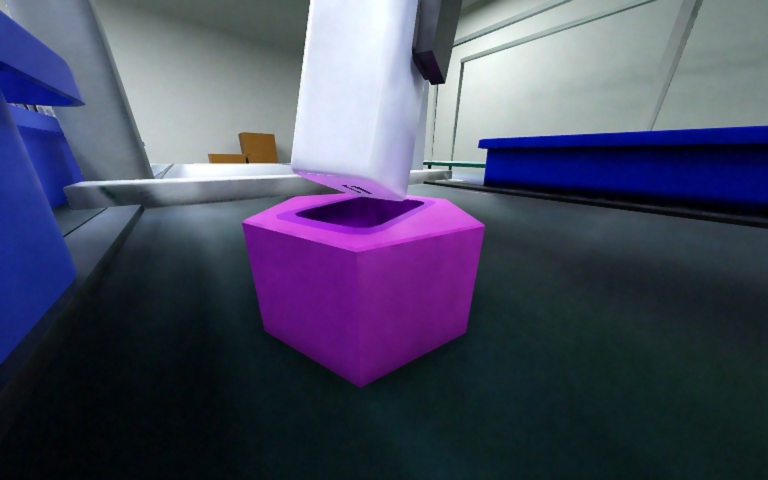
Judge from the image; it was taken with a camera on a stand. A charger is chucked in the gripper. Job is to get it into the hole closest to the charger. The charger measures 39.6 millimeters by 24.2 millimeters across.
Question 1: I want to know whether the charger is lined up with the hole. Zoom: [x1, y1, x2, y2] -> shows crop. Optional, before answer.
[130, 0, 470, 340]
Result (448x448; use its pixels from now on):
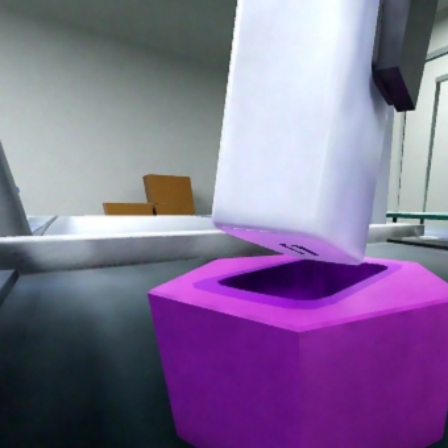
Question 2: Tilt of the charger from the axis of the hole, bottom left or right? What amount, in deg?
Left, 9°
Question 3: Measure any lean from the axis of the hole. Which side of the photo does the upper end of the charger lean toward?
The right.
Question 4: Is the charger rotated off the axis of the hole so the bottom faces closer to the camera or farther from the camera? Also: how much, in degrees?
Closer, 15°
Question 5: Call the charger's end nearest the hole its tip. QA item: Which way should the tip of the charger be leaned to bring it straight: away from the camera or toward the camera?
The tip should be leaned 15° away from the camera.
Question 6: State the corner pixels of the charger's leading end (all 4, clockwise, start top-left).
x=198, y=224, x=319, y=236, x=367, y=267, x=291, y=257
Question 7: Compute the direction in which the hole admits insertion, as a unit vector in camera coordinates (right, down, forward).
[-0.02, 0.94, 0.35]
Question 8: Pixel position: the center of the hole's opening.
x=314, y=272
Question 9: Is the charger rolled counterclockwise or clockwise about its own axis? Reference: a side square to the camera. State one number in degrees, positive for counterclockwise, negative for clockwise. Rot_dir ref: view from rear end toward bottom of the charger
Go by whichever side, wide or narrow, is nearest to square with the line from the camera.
-25
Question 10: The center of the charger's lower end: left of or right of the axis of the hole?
Left
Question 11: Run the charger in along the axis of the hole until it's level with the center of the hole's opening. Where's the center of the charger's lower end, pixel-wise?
x=301, y=277
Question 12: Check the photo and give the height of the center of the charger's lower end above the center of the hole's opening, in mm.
6.4 mm
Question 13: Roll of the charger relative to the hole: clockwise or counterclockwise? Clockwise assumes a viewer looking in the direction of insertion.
Counterclockwise
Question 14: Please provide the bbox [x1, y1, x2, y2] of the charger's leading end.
[198, 224, 367, 267]
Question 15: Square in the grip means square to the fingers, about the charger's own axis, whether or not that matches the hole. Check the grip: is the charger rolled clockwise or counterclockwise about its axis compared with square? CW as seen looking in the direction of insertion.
Counterclockwise
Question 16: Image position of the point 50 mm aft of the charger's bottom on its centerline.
x=333, y=27
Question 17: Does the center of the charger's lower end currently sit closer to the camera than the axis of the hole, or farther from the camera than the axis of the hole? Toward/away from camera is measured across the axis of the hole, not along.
Closer
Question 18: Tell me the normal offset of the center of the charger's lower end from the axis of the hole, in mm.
5.7 mm
